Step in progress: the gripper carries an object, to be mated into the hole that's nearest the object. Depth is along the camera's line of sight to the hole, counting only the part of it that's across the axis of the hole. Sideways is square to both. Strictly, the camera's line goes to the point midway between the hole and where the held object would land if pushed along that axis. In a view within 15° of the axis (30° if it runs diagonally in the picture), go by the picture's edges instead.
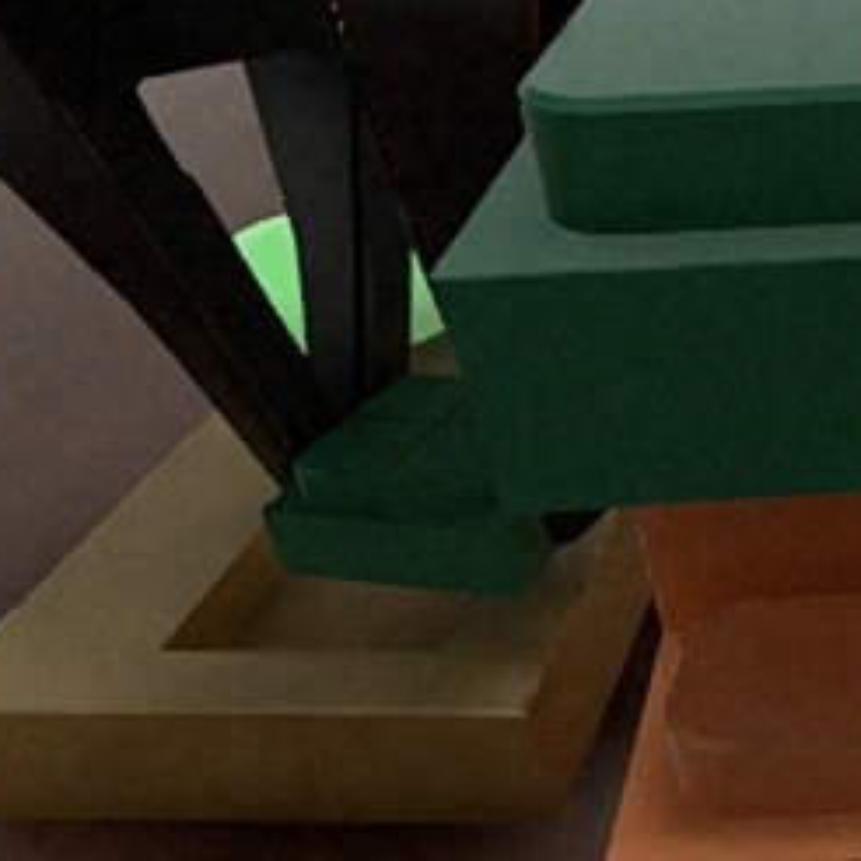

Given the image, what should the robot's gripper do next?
Swing the object's rear end 2° left and 3° to the near side, pivoting on its leading end. Twist it 8° counterclockwise, as seen from its rear end. Shift the object 14.0 mm left and 13.9 mm to the far side. Then guide it straight in.
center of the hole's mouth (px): [360, 562]
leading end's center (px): [465, 517]
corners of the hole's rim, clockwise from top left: [294, 487], [534, 487], [438, 652], [157, 651]
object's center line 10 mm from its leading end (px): [448, 451]
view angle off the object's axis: 60°
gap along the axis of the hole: 10.8 mm
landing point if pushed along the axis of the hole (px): [486, 582]
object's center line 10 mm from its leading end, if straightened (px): [445, 453]
